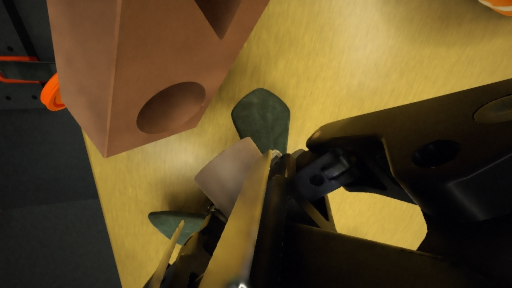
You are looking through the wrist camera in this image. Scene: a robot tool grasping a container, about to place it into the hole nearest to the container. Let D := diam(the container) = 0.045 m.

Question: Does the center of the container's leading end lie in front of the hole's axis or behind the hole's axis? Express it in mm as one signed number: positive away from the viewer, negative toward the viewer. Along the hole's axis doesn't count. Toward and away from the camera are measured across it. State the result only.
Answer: +9.1

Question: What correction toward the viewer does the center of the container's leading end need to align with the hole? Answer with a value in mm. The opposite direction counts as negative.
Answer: +9.1

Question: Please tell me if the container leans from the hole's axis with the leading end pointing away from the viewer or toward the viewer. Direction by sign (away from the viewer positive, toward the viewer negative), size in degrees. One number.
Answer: +1

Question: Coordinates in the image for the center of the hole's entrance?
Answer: [175, 109]

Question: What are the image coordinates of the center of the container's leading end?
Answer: [223, 158]

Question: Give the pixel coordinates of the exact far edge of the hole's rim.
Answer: [185, 121]

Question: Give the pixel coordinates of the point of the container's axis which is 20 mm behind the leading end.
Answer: [242, 183]

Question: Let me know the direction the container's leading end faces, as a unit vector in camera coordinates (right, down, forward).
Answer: [-0.63, -0.77, 0.11]

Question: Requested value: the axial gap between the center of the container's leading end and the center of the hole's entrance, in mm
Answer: 42.1 mm

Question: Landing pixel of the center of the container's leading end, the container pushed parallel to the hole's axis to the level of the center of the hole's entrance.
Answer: [184, 111]

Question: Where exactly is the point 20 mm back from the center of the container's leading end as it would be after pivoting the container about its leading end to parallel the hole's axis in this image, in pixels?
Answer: [242, 182]

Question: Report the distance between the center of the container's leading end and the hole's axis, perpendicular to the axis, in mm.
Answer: 9.9 mm

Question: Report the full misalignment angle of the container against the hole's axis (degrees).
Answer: 1°
